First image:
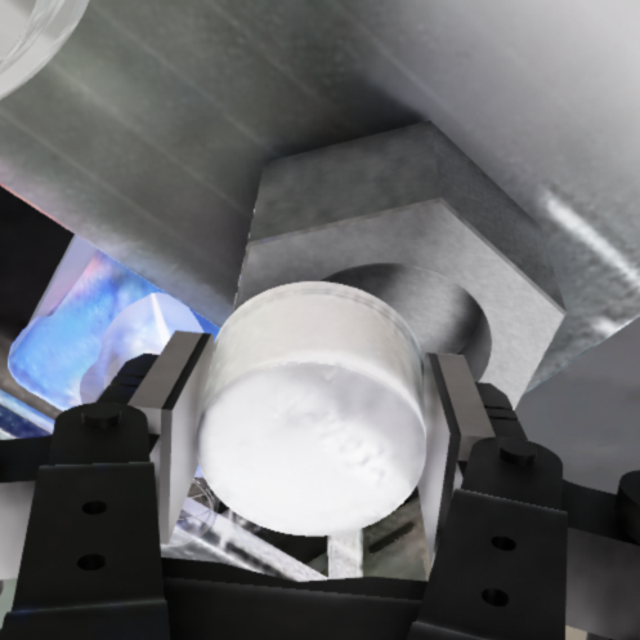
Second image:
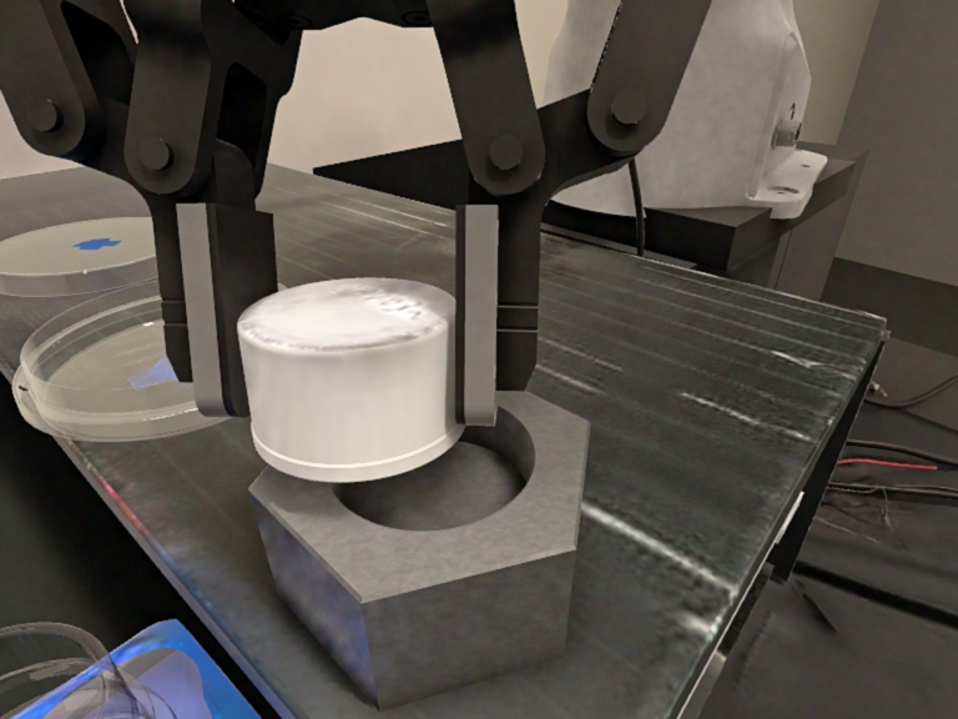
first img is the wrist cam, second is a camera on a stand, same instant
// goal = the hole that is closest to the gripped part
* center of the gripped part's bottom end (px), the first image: (316, 373)
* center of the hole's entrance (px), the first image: (384, 350)
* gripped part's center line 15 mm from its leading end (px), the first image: (313, 424)
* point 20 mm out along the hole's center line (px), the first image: (386, 423)
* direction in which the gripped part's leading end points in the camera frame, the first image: [0.04, -0.53, 0.85]
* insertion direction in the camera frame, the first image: [0.05, -0.62, 0.79]
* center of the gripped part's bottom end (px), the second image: (363, 419)
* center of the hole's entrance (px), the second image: (431, 451)
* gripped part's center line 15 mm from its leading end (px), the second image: (357, 349)
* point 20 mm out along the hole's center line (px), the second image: (426, 367)
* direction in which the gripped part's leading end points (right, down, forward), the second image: [0.00, 0.91, 0.42]
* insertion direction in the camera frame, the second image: [0.01, 0.86, 0.51]
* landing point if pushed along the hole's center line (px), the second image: (368, 450)
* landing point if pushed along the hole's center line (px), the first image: (318, 346)
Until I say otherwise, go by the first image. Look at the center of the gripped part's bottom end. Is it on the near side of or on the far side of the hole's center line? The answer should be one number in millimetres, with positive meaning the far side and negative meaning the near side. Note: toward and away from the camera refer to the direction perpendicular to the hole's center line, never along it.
-0.5
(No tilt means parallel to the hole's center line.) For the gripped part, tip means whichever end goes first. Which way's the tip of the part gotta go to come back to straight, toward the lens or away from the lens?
Toward
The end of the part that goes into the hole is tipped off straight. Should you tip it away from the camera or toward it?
toward
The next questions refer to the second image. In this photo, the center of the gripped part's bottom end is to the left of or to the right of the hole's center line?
left
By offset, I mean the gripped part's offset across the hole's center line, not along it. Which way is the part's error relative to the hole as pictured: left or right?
Left
